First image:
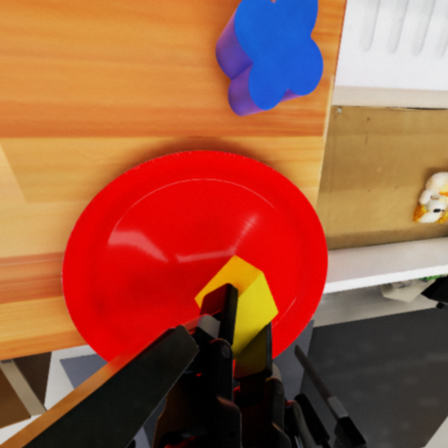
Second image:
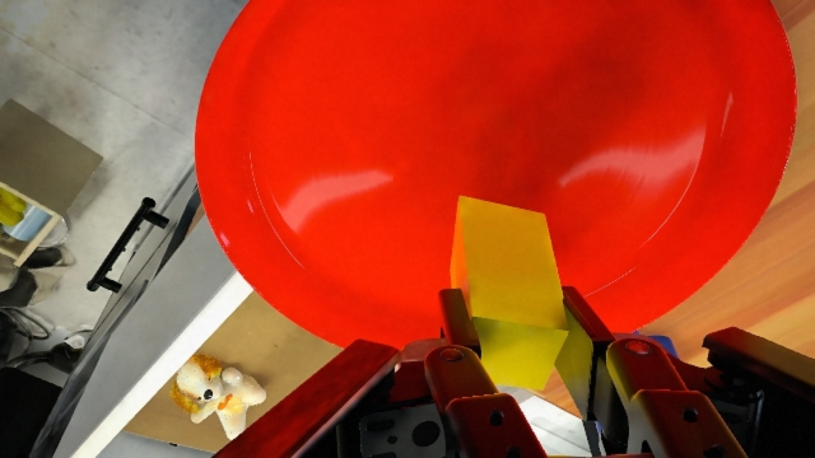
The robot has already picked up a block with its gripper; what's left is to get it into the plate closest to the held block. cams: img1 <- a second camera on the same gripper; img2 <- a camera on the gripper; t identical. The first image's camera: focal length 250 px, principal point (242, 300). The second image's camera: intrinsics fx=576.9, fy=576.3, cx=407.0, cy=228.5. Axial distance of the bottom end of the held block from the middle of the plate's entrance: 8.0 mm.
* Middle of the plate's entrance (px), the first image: (213, 298)
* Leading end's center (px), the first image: (223, 293)
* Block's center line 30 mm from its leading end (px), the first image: (240, 311)
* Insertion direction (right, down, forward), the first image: [-0.27, -0.52, 0.81]
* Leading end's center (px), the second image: (494, 243)
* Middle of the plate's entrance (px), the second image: (486, 204)
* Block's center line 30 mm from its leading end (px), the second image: (507, 326)
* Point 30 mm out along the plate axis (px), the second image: (498, 270)
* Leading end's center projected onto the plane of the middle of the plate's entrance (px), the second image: (491, 226)
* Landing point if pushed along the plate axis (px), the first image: (220, 287)

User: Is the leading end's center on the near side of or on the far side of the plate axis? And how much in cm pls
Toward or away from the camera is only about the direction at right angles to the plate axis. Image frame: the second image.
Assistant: Far side, 0.99 cm

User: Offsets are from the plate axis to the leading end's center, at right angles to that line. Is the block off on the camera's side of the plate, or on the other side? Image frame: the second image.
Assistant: the other side

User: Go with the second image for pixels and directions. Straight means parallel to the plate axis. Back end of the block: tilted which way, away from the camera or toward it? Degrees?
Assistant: Away from the camera, 11°

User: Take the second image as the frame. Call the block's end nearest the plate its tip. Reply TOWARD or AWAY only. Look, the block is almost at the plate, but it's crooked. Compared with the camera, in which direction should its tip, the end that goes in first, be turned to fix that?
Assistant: AWAY
